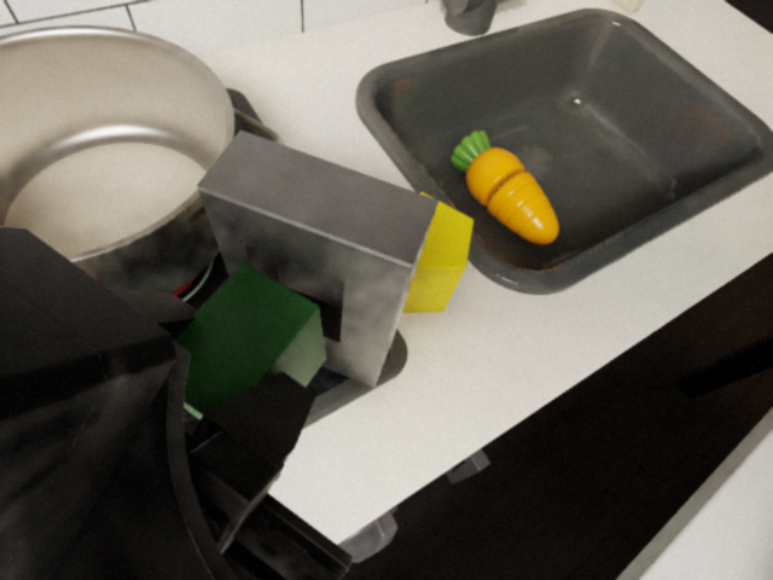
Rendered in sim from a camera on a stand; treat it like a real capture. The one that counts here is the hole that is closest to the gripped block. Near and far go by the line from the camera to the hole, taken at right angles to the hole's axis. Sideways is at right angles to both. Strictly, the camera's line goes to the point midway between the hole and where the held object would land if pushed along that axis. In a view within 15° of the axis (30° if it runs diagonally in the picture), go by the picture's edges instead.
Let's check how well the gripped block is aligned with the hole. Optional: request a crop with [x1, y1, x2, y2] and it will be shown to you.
[190, 210, 460, 480]
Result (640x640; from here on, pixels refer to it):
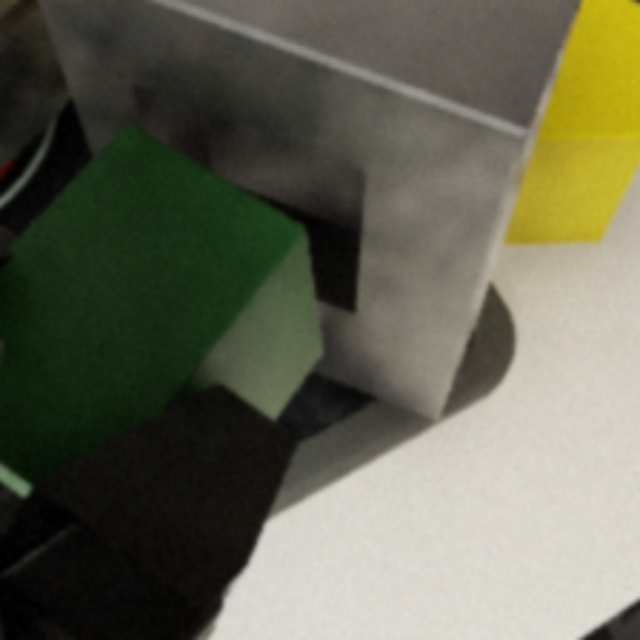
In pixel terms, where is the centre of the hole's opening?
[257, 212]
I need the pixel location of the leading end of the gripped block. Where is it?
[236, 247]
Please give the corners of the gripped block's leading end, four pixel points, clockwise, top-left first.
[127, 119], [307, 225], [325, 351], [182, 263]
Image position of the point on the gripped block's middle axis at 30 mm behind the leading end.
[79, 439]
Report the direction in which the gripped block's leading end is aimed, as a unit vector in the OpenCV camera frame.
[0.52, -0.73, 0.45]
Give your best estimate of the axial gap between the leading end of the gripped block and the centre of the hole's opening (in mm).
5 mm
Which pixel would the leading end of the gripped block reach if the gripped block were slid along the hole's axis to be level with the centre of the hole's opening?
[254, 212]
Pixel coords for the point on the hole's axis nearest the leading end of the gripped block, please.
[239, 247]
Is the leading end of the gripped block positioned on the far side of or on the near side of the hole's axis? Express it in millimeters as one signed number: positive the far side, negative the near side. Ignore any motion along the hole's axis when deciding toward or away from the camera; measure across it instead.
0
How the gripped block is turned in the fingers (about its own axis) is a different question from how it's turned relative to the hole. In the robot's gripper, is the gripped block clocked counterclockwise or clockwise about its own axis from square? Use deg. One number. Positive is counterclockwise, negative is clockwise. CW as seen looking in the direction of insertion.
7
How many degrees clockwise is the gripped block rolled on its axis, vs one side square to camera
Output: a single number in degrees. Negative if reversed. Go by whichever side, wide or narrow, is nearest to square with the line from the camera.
-22
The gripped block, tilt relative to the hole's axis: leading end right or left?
Right
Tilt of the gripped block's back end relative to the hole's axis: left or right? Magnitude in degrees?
Left, 11°
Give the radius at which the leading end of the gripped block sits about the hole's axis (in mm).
1 mm
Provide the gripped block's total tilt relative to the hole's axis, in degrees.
12°
